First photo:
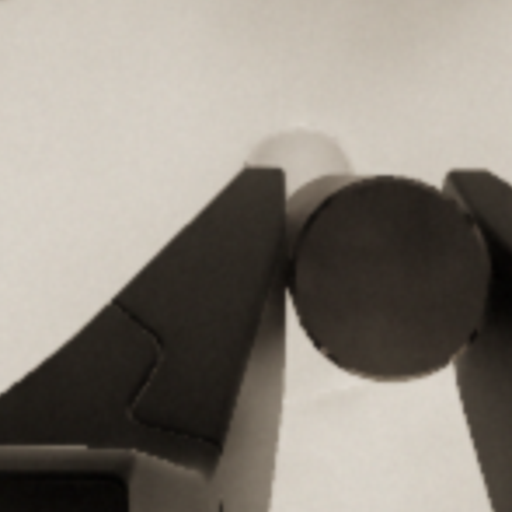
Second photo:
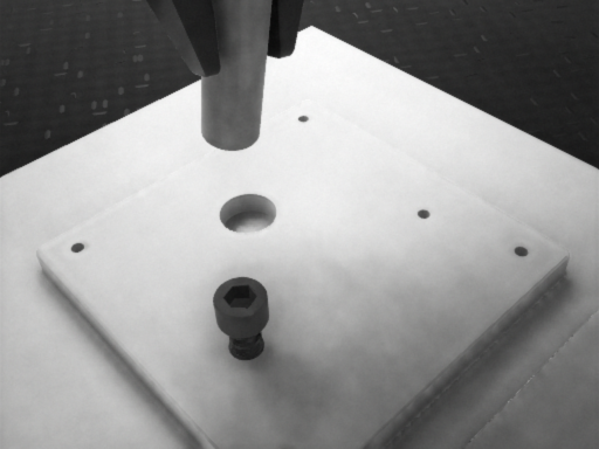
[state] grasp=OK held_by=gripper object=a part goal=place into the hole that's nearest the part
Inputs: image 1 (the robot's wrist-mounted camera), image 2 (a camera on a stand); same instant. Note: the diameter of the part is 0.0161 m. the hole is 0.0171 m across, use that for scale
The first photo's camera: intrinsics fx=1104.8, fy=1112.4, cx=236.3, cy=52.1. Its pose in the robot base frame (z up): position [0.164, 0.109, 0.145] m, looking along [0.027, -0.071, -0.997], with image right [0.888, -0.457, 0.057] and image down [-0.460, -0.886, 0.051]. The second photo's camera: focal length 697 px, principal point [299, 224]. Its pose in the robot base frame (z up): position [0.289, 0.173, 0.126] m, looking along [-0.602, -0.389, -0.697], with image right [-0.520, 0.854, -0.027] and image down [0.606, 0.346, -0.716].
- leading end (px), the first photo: [339, 239]
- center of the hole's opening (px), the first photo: [298, 182]
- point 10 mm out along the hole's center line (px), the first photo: [306, 194]
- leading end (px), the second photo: [230, 131]
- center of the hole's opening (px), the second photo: [248, 212]
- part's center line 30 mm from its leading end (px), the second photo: [234, 40]
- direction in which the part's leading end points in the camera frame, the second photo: [-0.11, 0.64, 0.76]
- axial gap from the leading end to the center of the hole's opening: 30.0 mm
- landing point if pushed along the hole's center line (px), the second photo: [239, 211]
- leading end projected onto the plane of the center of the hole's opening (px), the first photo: [310, 195]

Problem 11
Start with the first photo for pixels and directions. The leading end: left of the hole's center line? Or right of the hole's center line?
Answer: right

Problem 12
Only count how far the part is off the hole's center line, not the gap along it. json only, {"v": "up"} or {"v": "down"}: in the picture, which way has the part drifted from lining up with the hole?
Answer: {"v": "down"}

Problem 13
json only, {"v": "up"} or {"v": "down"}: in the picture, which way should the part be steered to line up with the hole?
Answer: {"v": "up"}

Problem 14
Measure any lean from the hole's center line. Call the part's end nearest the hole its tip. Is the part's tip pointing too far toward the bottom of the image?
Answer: Yes

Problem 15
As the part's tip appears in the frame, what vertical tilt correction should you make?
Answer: Tip tilted up

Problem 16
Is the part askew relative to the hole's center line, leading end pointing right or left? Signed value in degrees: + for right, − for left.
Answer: 4

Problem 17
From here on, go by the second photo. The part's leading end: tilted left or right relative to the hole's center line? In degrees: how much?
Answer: left, 7°

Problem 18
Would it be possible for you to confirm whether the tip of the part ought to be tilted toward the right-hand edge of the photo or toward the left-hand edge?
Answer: It ought to be tilted toward the right-hand edge.

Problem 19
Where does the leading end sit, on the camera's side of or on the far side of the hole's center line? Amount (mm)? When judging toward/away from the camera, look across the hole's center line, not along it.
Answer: far side, 1.2 mm

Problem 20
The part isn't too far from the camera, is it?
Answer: Yes, it is.
